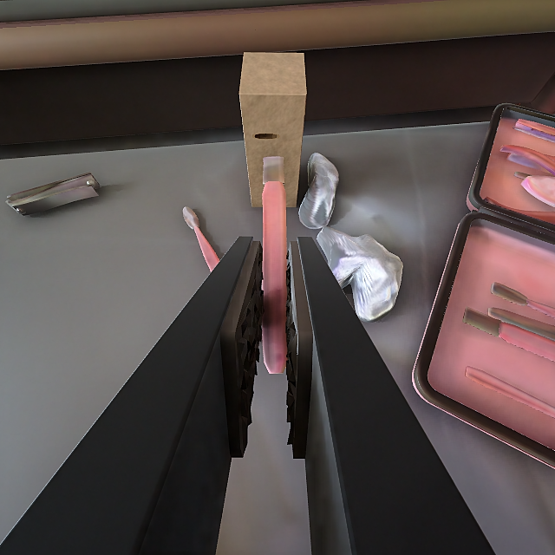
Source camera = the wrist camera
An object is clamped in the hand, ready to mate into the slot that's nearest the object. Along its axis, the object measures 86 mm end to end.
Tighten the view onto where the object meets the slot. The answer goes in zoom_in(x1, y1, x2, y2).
zoom_in(230, 110, 330, 210)
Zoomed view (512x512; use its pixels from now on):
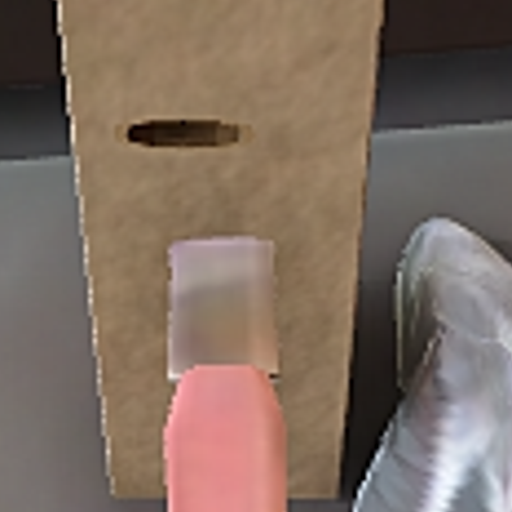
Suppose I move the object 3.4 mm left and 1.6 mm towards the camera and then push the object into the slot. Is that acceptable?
Yes. It's already straight, so go ahead.
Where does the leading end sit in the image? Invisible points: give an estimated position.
[222, 245]
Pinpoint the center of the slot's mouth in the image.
[184, 134]
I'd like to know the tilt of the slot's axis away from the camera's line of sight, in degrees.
36
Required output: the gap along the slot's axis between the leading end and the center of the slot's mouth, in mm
11.4
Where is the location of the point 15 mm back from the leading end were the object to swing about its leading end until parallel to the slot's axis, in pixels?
[220, 381]
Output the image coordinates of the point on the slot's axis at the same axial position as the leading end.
[180, 227]
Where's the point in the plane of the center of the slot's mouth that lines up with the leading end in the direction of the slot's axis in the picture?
[223, 152]
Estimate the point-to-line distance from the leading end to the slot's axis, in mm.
3.8
